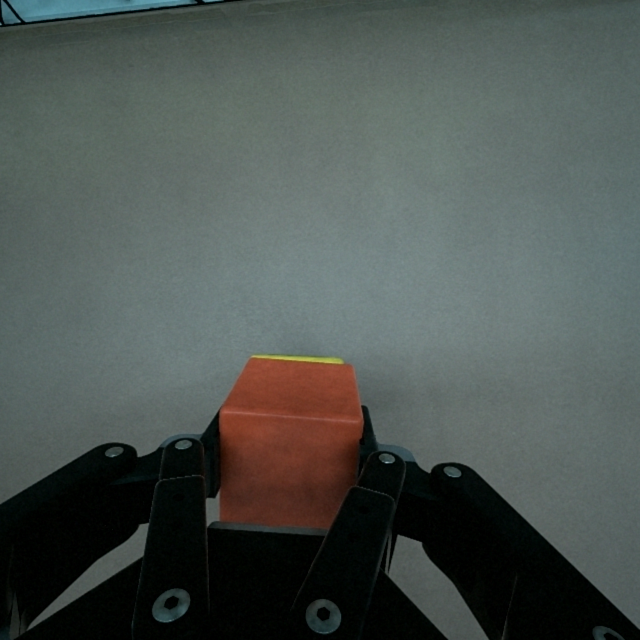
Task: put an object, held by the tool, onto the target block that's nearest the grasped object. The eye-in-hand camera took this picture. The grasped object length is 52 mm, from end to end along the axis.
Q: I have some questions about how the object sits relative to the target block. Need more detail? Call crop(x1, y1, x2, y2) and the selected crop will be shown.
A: crop(190, 320, 390, 520)
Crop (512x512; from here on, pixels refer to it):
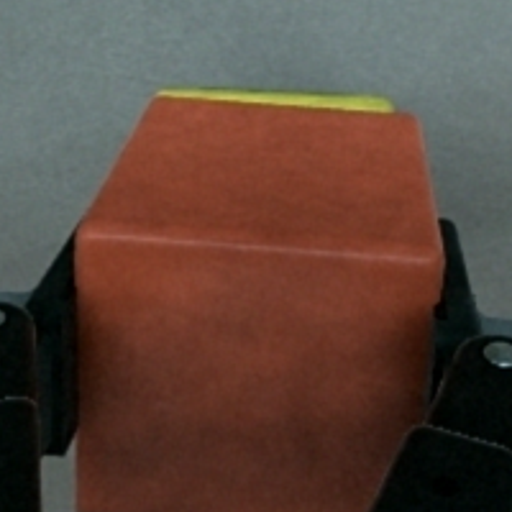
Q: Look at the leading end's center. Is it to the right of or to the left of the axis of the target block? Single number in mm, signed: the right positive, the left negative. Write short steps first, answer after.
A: Leading end at [277, 224], target block at [268, 212]
Gap along the axis ≈ 13.3 mm
Pushed straight on, it lands at [280, 214]
Its miss has a component of 12.1 px to the right
Scale that way ≈ 4.85 px/mm
Offset = 12.1 / 4.85 = 2.5 mm
Answer: 2.5
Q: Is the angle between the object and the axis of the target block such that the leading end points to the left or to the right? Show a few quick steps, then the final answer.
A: Leading end at [277, 224]
50 mm back along its center line: [251, 395]
If it were straight, that would be at [263, 277]
The difference has a component of 12.1 px to the left
At about 7.13 px/mm, that's 12.1 / 7.13 = 1.7 mm
Its tail end leans asin(1.7 / 50) = 2° that way, so its leading end points to the right
Answer: right
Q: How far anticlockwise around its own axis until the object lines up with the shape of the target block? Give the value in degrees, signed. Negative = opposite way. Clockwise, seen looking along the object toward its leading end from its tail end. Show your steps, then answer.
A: Across its leading end, its midline runs from [149, 214] to [406, 233]
Matched to the target block, that would run from [149, 218] to [407, 230]
So it's rolled about 2° clockwise
Answer: 2
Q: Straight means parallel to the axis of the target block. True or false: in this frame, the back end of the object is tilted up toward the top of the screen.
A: False
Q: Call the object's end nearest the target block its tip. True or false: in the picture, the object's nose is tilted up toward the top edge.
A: True
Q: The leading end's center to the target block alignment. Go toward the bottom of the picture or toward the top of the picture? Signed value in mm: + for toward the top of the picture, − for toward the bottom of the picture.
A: 0.5
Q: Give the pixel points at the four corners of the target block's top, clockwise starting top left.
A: [153, 90], [393, 100], [385, 336], [140, 327]
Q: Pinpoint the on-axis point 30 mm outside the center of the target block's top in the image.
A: [259, 235]
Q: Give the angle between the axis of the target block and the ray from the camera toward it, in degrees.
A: 8°
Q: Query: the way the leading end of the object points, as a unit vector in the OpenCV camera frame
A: [0.02, -0.25, 0.97]
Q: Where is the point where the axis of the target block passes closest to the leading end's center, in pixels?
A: [264, 221]
